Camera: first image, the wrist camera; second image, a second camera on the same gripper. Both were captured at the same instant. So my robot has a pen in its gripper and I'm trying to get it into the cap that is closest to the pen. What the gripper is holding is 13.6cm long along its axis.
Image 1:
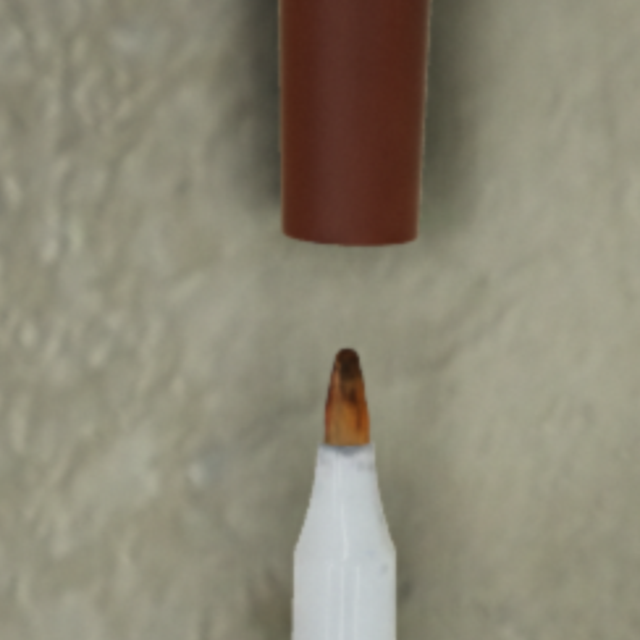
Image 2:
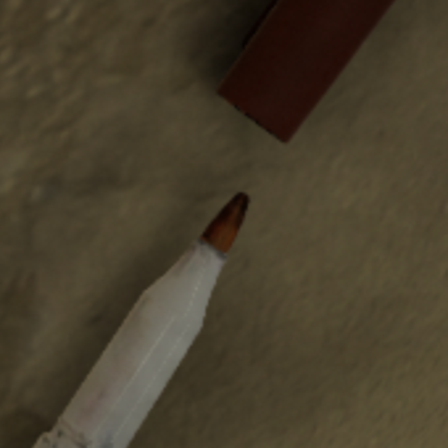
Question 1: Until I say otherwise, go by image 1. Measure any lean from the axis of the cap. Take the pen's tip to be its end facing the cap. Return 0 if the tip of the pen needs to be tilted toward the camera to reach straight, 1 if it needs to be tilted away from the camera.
0

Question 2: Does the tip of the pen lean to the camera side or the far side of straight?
It leans to the far side, by 6°.

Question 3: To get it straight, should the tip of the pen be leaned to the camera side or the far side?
Lean it 6° to the camera side.

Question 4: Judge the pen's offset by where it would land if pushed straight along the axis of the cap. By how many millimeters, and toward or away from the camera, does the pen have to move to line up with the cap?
7.3 mm away from the camera.
